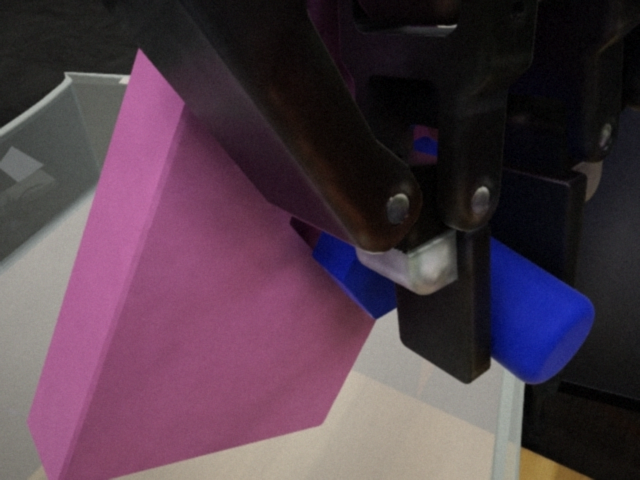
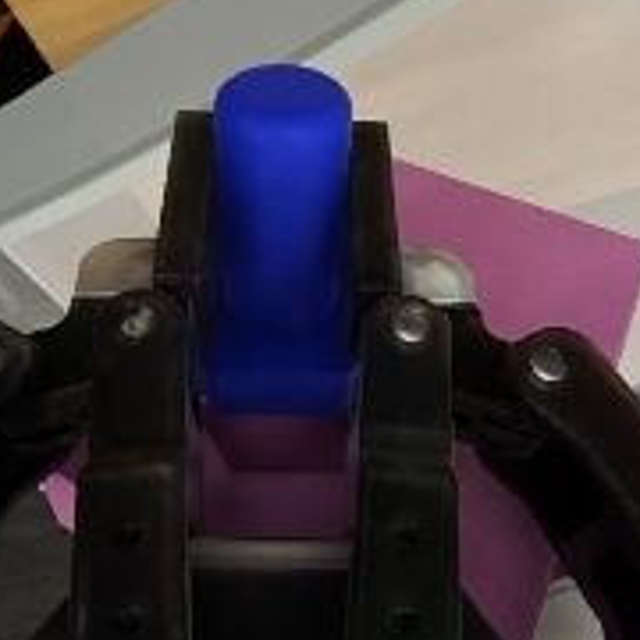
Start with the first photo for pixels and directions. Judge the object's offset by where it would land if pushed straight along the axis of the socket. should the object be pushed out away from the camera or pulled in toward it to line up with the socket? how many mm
pulled in toward the camera, 10.5 mm
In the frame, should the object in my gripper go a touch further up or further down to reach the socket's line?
up
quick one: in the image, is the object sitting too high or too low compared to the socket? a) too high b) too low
b
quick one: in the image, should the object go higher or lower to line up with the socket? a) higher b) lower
a
